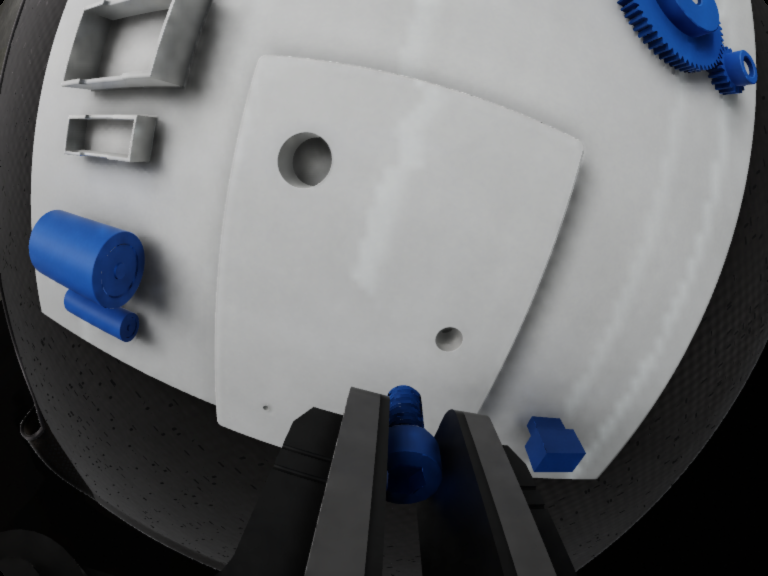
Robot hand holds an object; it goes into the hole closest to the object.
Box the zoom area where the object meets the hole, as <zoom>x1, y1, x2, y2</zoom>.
<zoom>280, 290, 520, 530</zoom>
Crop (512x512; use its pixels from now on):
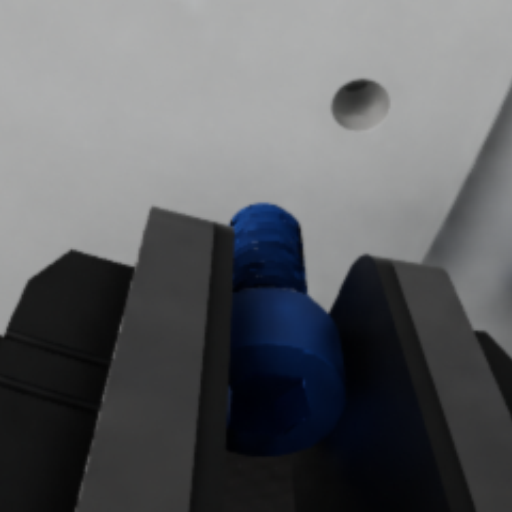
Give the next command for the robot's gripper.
Tilt the object's tail end 2° left and 9° away from the camera, pivoting on its leading end. Move the object 14 mm right and 4 mm away from the camera. Then slide it straight in.
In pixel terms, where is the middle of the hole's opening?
[360, 106]
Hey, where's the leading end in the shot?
[264, 233]
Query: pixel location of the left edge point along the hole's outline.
[332, 110]
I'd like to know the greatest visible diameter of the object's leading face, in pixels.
74 px
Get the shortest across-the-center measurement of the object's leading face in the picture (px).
63 px
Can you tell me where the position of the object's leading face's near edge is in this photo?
[259, 201]
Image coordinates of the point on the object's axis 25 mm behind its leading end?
[264, 379]
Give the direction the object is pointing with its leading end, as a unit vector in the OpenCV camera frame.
[0.05, -0.17, 0.98]
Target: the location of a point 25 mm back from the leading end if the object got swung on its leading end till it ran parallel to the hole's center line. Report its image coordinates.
[259, 412]
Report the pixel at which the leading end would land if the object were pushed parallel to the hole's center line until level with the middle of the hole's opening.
[267, 95]
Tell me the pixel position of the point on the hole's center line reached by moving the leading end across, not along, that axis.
[392, 245]
